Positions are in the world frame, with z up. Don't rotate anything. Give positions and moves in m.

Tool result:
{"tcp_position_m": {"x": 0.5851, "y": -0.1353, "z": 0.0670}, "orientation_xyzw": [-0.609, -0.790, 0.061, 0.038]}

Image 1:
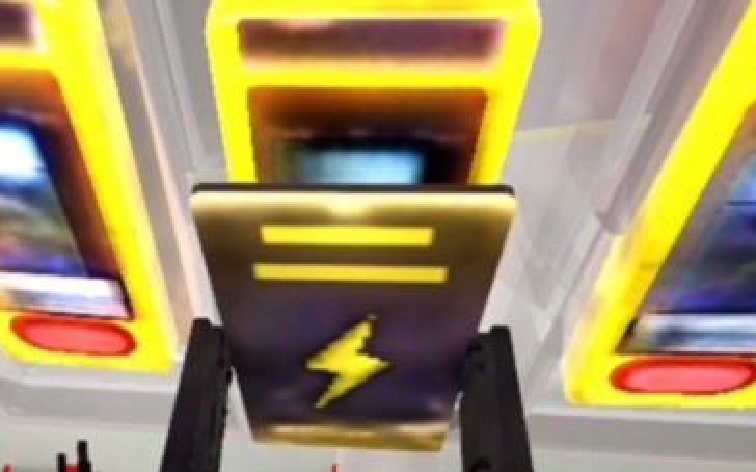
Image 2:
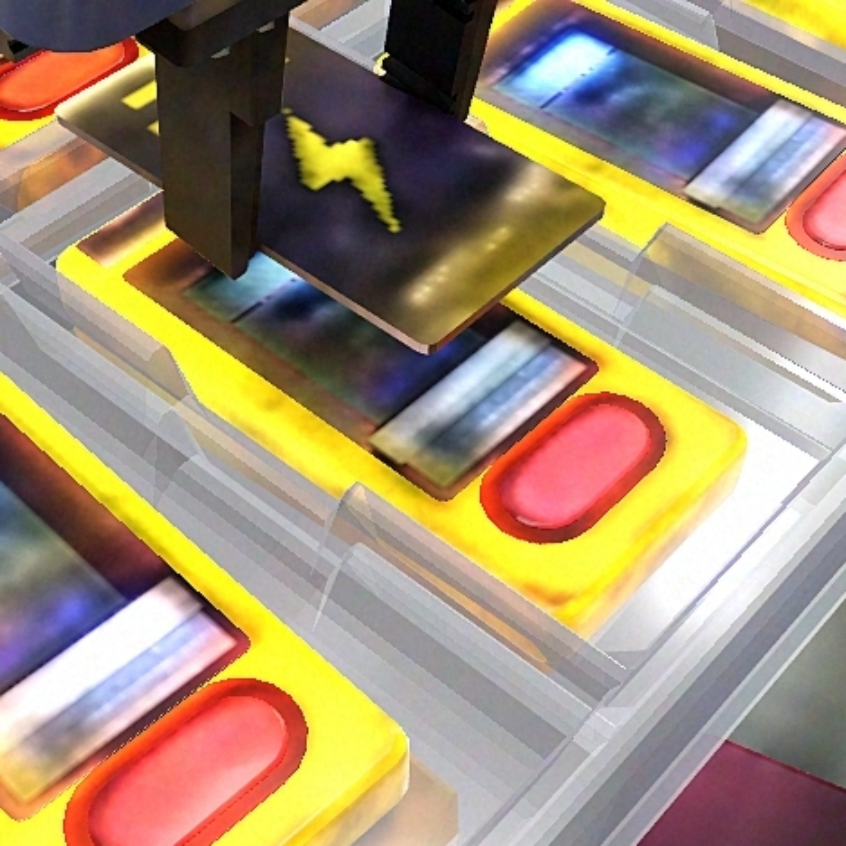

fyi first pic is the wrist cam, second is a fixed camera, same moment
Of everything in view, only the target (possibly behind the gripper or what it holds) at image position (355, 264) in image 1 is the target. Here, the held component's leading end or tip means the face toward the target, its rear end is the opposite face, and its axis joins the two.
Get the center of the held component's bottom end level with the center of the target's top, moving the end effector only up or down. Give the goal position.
{"x": 0.5851, "y": -0.1353, "z": 0.0327}

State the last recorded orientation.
[-0.609, -0.790, 0.061, 0.038]

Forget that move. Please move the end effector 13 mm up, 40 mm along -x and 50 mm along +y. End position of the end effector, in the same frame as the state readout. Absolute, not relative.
{"x": 0.5451, "y": -0.0853, "z": 0.0800}
